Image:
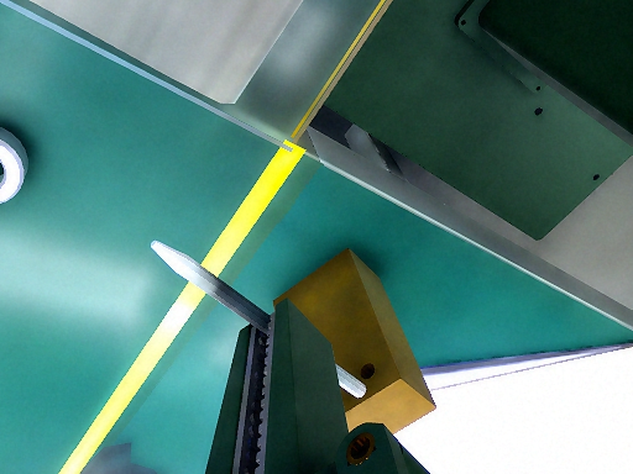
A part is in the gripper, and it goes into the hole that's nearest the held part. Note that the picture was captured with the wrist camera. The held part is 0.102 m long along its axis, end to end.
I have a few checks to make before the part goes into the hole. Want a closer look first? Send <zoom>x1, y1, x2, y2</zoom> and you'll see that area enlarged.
<zoom>300, 340, 430, 470</zoom>
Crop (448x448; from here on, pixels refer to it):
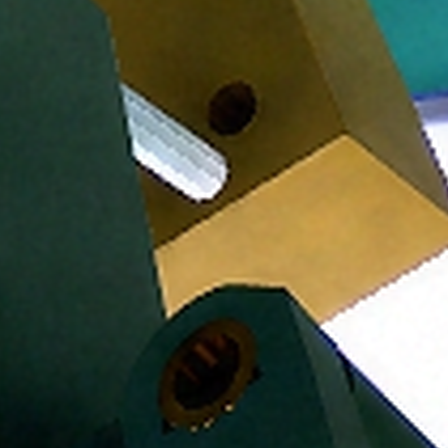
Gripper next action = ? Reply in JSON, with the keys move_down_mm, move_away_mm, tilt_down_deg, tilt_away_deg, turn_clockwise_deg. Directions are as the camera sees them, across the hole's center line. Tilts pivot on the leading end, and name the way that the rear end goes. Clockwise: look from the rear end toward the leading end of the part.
{"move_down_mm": -7.4, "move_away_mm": 3.9, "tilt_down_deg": 0, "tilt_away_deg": 1, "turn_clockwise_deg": 0}
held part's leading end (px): x=210, y=178
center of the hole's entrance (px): x=231, y=108
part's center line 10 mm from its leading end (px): x=159, y=143
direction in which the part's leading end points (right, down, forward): [0.58, 0.55, 0.61]
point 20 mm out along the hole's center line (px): x=129, y=30
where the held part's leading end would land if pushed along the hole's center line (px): x=214, y=181
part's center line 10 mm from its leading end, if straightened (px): x=158, y=141
